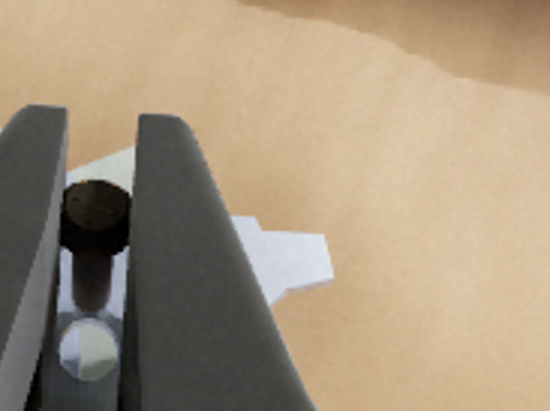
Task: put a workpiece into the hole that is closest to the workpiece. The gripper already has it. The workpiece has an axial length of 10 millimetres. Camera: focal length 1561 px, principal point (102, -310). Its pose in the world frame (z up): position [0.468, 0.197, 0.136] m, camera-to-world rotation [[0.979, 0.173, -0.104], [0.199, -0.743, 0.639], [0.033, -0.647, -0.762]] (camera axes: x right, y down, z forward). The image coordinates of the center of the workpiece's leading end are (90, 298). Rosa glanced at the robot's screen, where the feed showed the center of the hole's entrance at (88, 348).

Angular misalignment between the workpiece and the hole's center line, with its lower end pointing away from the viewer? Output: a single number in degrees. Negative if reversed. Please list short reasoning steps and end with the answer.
If it were straight, the workpiece would be seen about 19° from end-on
It's seen about 35° from end-on
Its upper end leans 35 - 19 = 16° away from the viewer, so its lower end points toward the viewer
Answer: -16
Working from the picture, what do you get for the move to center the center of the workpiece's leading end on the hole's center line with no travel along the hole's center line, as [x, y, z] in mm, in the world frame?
[0.4, -1.8, 0.0]
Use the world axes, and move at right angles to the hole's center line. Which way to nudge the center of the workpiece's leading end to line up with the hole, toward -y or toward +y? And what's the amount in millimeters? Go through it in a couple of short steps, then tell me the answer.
Move to the right ≈ 0.1 mm, along [0.99, 0.12, 0.00]
Move away from the viewer ≈ -1.9 mm, along [-0.12, 0.99, 0.00]
y: 0.1 × 0.12 + -1.9 × 0.99 = -1.9 mm
Answer: -y, 1.9 mm
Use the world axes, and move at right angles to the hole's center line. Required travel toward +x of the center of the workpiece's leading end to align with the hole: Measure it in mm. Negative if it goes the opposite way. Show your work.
Move to the right ≈ 0.1 mm, along [0.99, 0.12, 0.00]
Move away from the viewer ≈ -1.9 mm, along [-0.12, 0.99, 0.00]
x: 0.1 × 0.99 + -1.9 × -0.12 = 0.3 mm
Answer: 0.3
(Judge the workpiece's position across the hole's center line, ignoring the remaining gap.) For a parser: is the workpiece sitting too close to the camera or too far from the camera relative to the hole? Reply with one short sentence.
It is too far from the camera.
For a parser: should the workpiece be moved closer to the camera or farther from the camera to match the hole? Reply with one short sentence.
It should be moved closer to the camera.
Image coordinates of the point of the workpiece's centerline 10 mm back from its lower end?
(95, 203)
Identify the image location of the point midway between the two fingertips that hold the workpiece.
(100, 180)
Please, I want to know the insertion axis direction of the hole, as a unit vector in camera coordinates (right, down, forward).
[-0.03, 0.65, 0.76]
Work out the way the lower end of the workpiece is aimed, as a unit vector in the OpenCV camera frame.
[-0.04, 0.83, 0.56]
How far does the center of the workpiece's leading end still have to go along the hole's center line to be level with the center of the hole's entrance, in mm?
4.6 mm
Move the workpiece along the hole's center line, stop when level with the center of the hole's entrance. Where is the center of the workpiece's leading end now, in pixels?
(88, 321)
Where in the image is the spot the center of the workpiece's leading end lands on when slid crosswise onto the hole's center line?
(90, 326)
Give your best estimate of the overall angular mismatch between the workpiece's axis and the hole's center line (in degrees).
16°
